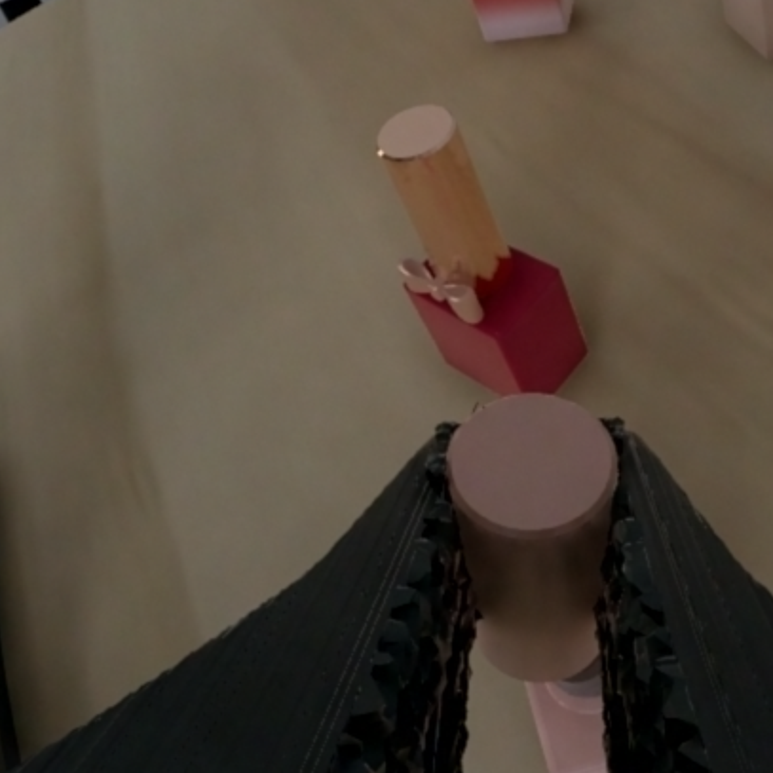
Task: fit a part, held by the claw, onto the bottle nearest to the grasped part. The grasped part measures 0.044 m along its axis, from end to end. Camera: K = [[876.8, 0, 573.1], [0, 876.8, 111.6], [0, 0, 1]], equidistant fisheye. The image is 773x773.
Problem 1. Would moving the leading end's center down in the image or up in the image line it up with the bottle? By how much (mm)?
Down, 0.5 mm
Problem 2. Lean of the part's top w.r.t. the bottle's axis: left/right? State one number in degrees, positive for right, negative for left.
13.1
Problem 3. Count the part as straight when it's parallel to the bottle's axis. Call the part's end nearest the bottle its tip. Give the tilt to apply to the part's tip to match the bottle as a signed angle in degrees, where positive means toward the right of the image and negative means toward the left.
+13.1°
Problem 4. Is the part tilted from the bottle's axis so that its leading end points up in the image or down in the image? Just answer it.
Down
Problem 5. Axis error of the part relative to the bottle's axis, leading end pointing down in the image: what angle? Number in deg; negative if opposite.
1.6
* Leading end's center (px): (540, 621)
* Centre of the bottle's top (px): (576, 650)
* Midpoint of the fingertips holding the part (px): (537, 467)
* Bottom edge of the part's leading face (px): (538, 683)
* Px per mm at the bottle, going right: 7.0
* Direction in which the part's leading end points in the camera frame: [-0.01, 0.80, 0.61]
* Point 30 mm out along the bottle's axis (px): (519, 581)
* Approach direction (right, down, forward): [0.21, 0.76, 0.61]
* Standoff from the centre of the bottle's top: 13.0 mm
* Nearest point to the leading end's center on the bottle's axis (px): (554, 625)
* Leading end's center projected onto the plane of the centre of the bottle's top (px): (562, 648)
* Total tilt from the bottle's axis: 13.2°
